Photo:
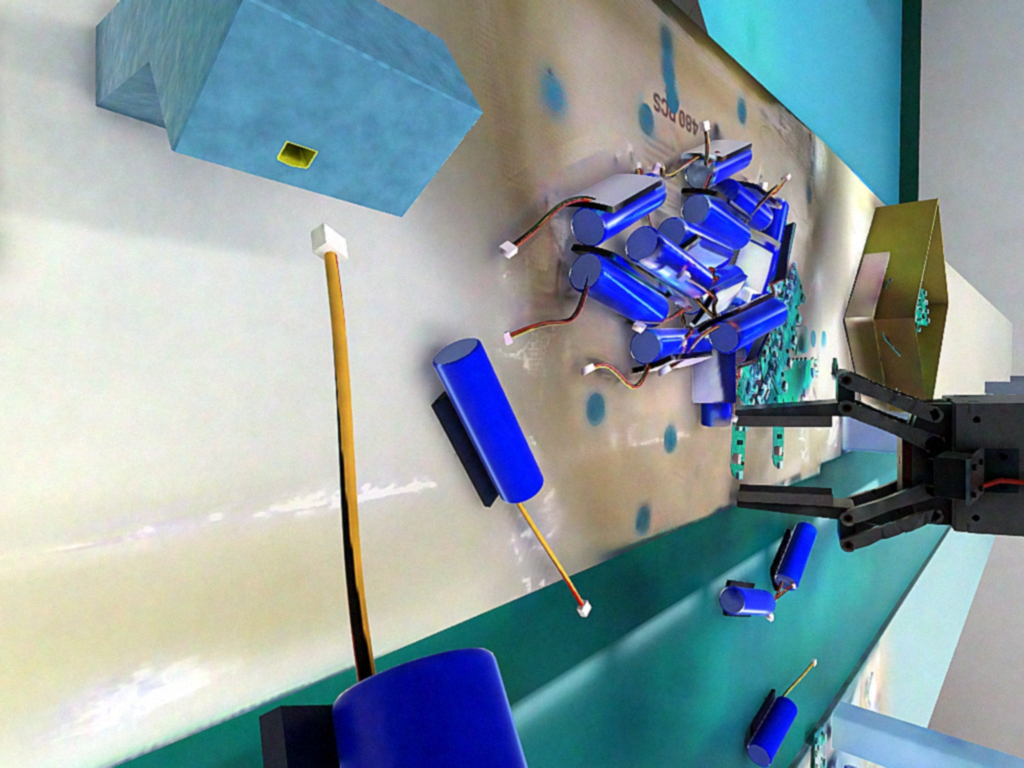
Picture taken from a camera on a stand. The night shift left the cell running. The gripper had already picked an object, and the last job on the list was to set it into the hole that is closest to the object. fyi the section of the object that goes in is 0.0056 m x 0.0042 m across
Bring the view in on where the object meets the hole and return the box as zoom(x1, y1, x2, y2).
zoom(110, 50, 480, 420)
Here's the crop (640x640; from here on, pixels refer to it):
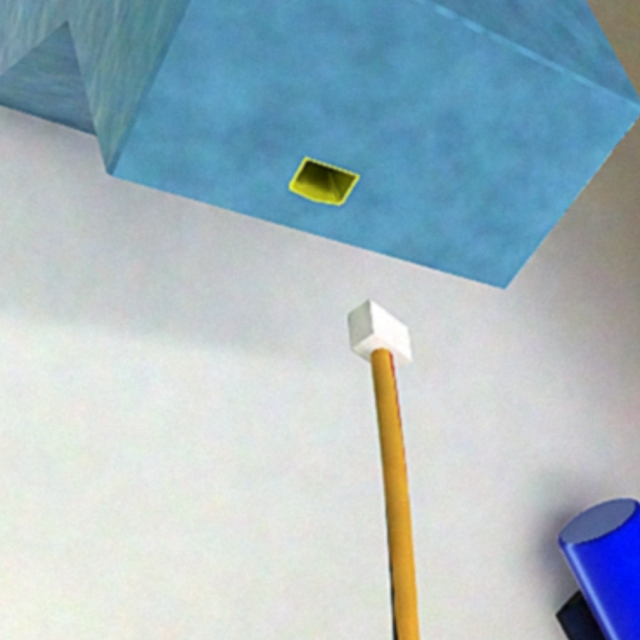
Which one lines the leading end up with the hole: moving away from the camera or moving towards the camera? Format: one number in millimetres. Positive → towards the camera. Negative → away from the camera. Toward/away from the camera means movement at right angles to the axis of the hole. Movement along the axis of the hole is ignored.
-6.3
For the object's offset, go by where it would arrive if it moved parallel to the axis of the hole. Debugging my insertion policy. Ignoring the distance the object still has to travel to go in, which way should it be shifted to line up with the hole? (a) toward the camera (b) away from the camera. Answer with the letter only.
b
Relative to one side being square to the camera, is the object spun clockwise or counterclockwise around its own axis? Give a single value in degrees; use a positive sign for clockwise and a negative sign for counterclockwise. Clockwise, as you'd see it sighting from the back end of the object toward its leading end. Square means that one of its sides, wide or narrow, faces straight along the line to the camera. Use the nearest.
-35
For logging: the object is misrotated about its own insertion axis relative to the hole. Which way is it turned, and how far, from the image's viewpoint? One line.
clockwise 19 degrees
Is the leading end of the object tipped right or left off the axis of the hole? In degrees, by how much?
5 degrees right
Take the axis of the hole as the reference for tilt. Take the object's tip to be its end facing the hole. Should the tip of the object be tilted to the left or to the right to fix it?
The tip should be tilted to the left.
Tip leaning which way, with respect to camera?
Away from the camera.
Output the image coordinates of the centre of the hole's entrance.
[323, 183]
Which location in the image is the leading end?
[376, 321]
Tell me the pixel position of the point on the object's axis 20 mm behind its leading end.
[407, 459]
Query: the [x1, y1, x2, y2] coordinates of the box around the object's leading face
[344, 297, 407, 344]
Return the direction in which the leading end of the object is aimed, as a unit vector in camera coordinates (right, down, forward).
[-0.31, -0.79, 0.53]
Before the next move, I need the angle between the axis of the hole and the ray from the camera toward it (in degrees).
42
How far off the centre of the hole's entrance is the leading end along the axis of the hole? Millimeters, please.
28.1 mm
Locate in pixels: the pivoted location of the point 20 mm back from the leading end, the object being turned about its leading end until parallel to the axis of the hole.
[431, 471]
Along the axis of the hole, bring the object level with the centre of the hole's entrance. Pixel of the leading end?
[310, 141]
